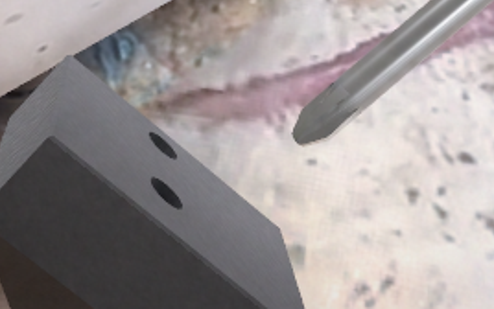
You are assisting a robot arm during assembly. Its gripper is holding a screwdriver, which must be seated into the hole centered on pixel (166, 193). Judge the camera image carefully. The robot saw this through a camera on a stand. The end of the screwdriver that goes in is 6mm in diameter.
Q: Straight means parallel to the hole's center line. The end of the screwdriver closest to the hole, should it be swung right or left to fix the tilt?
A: It should be swung right.
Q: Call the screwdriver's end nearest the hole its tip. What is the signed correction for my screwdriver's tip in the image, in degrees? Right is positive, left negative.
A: 6°
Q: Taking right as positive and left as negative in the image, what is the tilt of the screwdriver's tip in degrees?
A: -6°
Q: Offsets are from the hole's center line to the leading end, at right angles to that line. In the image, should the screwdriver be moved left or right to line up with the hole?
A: Left
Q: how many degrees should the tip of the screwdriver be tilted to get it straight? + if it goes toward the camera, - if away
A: -13°
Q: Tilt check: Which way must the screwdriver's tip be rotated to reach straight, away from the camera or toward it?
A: The tip must be rotated 13° away from the camera.
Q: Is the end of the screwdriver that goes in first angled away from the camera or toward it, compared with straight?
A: toward
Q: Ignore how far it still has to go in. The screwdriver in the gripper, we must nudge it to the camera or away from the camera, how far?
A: Away from the camera, 4.9 mm.
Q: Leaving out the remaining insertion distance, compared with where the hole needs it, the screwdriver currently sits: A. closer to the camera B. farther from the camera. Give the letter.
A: A
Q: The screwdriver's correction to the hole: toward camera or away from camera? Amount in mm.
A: Away from camera, 4.9 mm.
